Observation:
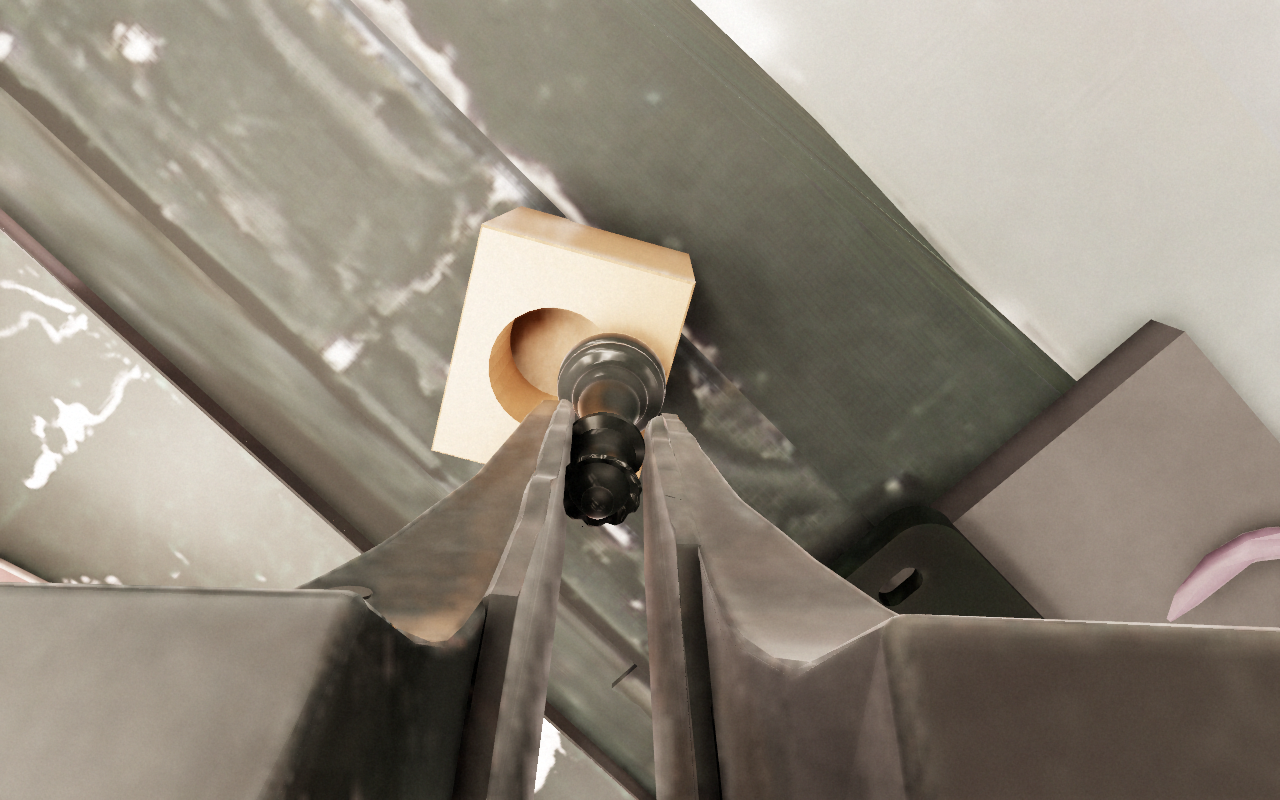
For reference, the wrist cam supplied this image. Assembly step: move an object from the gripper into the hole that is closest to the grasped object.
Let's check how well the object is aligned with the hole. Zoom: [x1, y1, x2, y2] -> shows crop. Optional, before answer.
[390, 210, 800, 620]
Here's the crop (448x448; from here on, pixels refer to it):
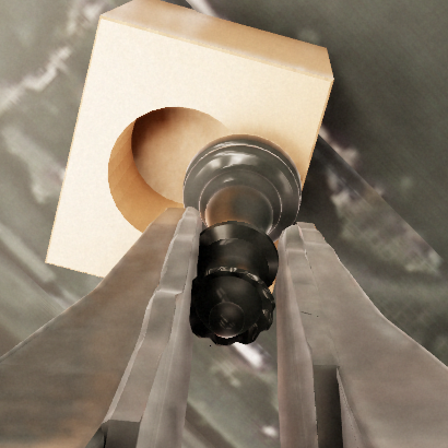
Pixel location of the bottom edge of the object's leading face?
(243, 238)
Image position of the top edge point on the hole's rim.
(176, 106)
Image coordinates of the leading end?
(242, 186)
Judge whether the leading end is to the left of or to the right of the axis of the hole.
right
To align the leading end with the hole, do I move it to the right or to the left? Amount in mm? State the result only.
left, 11 mm
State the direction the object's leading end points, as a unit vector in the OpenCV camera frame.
[0.03, -0.46, 0.89]
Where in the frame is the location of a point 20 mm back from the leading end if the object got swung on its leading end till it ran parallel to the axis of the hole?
(235, 220)
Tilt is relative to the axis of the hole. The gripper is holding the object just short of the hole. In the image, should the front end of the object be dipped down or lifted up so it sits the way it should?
down
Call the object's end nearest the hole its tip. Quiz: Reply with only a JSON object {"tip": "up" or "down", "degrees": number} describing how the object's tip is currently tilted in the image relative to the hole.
{"tip": "up", "degrees": 12}
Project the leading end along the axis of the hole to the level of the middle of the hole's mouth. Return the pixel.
(243, 182)
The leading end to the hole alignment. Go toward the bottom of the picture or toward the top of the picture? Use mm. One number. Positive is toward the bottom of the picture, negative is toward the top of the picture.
-1
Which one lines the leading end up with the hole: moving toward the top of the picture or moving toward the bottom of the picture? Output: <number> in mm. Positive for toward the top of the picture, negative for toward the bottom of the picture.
1
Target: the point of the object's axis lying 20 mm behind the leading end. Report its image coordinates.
(235, 246)
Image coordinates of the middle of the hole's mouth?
(177, 176)
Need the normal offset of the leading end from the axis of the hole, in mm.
11 mm
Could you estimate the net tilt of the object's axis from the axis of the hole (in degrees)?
12°
